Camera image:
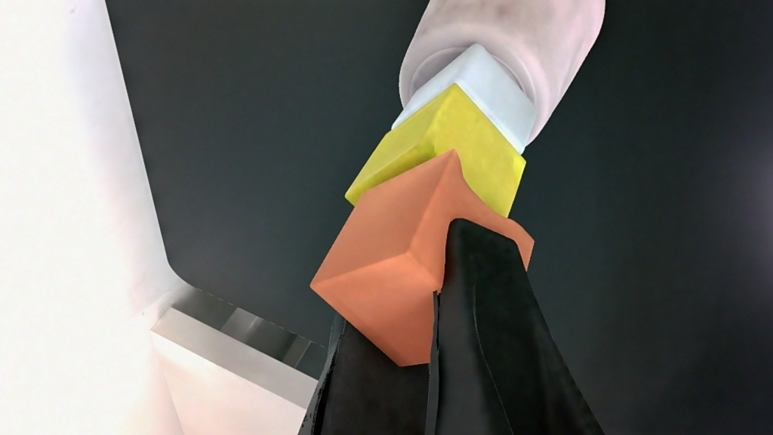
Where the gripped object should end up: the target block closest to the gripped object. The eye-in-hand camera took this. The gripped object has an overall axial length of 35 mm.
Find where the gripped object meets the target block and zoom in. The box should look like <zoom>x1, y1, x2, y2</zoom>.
<zoom>210, 0, 640, 430</zoom>
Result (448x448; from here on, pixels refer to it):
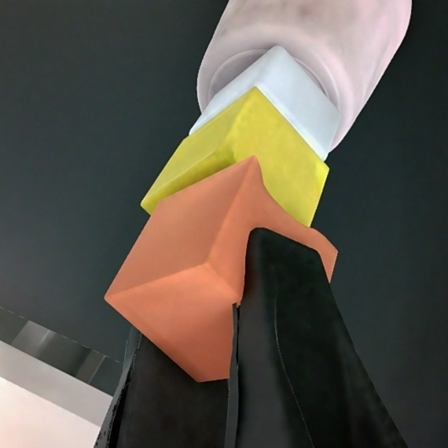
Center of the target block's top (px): (217, 224)
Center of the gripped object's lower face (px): (246, 224)
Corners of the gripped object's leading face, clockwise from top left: (159, 199), (256, 151), (339, 250), (238, 280)
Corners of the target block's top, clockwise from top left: (137, 205), (215, 151), (306, 245), (219, 282)
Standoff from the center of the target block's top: 1.8 mm
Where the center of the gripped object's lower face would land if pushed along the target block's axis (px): (248, 219)
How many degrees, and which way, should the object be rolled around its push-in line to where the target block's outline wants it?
5° counterclockwise.
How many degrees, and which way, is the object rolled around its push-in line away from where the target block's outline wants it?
5° clockwise.
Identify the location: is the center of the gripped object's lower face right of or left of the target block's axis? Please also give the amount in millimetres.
6.7 mm right
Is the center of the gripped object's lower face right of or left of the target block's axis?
Right
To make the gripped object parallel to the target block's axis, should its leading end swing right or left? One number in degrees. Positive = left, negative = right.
-1
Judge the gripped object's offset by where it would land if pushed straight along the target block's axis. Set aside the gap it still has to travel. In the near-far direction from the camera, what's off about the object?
It's too near the camera.
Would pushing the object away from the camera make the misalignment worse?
No
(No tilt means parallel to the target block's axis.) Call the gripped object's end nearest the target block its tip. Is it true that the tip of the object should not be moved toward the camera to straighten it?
Yes
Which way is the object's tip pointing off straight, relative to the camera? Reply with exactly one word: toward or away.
toward
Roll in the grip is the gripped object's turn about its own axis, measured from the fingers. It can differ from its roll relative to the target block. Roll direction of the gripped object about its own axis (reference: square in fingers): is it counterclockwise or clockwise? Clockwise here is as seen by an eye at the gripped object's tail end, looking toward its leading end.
Clockwise
